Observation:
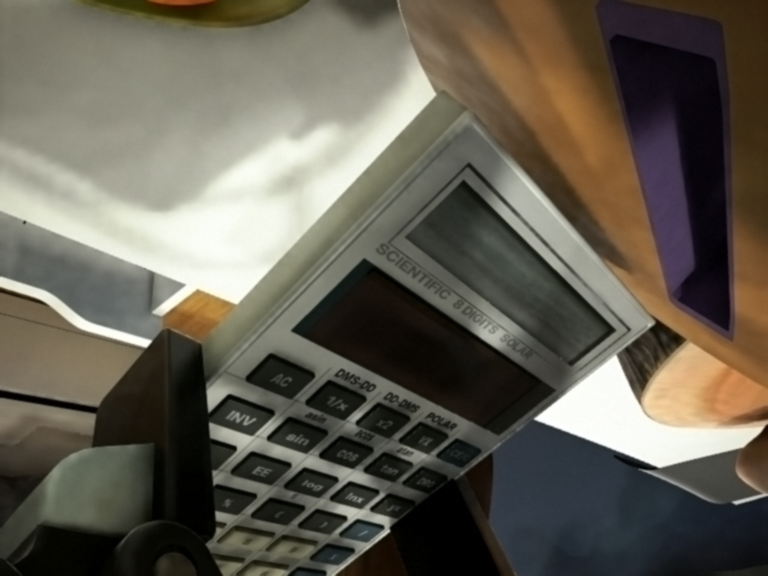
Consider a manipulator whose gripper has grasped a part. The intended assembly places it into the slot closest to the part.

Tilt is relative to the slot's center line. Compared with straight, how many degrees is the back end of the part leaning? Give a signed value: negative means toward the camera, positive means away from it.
+13°
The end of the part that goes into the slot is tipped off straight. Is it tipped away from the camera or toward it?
toward
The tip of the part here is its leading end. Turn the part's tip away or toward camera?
away
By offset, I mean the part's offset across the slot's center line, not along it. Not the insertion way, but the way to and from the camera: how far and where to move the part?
11.7 mm closer to the camera
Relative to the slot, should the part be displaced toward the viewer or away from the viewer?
Toward the viewer
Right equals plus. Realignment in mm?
13.6 mm
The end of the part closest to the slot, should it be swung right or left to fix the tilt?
It should be swung left.
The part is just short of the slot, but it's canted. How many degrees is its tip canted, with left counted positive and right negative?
-7°
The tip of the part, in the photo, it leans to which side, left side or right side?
right
